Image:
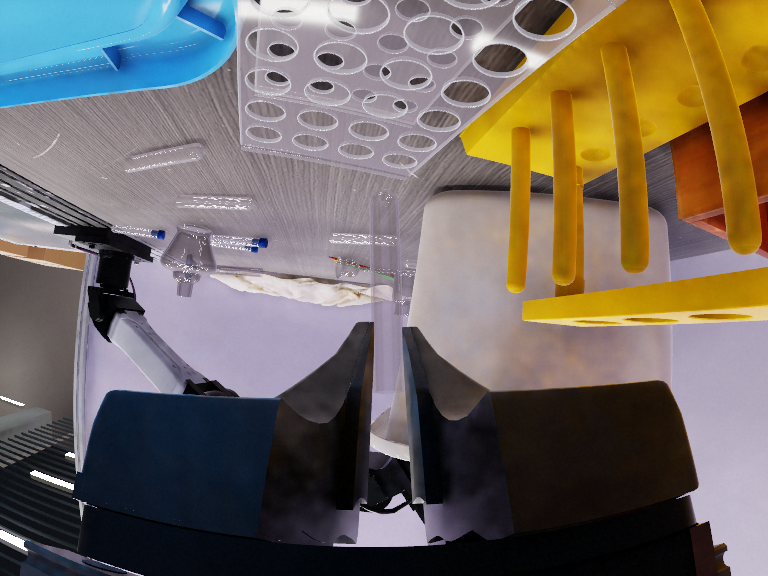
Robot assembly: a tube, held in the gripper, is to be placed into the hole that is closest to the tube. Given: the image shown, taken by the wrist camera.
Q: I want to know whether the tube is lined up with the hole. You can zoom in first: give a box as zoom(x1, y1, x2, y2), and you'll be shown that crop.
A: zoom(260, 120, 460, 320)
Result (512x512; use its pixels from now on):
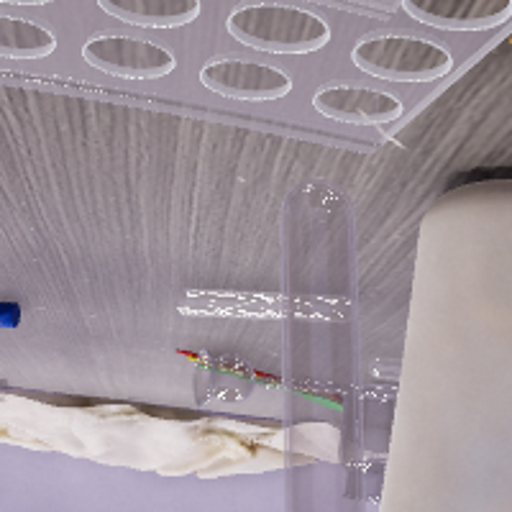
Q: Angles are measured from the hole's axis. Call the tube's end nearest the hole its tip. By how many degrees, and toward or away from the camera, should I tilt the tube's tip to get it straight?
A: 3 degrees, toward the camera.
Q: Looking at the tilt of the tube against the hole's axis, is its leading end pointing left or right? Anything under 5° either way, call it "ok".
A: left
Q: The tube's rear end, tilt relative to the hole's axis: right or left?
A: right
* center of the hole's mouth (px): (357, 106)
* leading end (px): (317, 181)
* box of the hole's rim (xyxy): [315, 88, 400, 123]
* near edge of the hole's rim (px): (360, 88)
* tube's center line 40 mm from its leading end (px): (323, 434)
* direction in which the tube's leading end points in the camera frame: [-0.02, -0.99, 0.15]
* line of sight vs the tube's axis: 67°
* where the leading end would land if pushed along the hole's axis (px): (325, 102)
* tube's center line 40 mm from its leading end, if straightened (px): (289, 435)
